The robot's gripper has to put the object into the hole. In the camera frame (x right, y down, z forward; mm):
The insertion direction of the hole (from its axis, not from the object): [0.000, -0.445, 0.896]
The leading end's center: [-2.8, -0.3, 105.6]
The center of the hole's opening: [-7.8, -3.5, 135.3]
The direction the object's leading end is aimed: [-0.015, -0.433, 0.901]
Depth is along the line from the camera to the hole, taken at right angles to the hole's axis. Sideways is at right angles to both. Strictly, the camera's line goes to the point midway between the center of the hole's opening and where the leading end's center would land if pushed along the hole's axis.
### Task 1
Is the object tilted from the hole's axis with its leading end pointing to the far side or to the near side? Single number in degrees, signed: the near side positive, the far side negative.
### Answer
-1

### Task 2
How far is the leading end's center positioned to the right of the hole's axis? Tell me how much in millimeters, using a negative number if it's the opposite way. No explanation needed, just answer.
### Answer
+3.9

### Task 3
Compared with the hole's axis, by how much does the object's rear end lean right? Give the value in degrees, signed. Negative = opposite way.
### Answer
+1

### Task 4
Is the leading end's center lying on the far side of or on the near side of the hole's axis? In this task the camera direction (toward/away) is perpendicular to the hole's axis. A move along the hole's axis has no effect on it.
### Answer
near side
